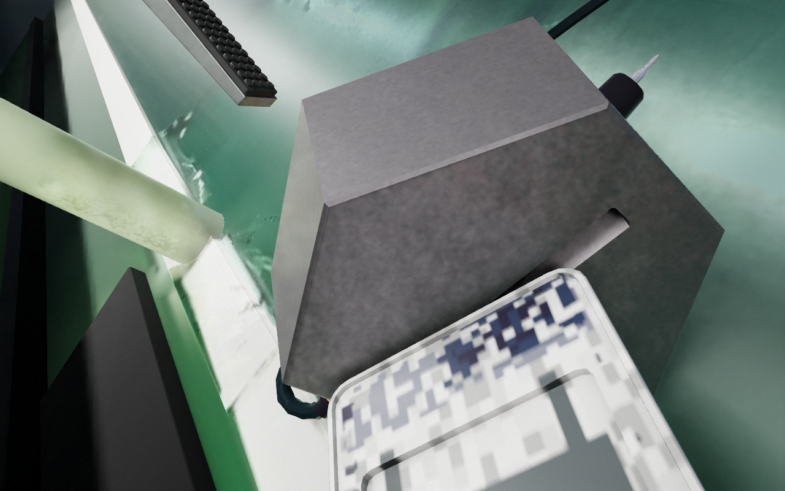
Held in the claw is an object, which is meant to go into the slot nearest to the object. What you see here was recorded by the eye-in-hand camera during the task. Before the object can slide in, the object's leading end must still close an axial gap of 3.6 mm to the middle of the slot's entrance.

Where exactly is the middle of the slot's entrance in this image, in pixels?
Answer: (501, 309)
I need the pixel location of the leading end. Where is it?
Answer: (449, 334)
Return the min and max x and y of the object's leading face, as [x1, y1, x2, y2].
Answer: [336, 265, 570, 394]
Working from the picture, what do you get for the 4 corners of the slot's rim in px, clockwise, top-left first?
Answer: (387, 383), (613, 206), (632, 224), (411, 392)
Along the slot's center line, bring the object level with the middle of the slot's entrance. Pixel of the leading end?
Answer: (445, 324)
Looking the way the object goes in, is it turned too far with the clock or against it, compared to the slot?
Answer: With it
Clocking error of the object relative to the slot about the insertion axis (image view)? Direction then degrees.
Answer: CW 13 deg
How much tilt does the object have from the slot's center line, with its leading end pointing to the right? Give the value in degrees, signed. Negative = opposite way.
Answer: 3
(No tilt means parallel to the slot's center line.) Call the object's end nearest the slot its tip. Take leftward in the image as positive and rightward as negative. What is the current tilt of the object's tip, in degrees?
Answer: -3°
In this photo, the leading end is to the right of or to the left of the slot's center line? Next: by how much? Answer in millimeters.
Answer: 16.2 mm left
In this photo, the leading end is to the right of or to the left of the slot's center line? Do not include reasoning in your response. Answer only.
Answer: left
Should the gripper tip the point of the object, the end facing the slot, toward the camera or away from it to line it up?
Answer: Toward the camera
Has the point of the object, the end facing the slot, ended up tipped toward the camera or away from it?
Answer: Away from it
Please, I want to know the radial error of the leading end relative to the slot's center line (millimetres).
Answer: 16.4
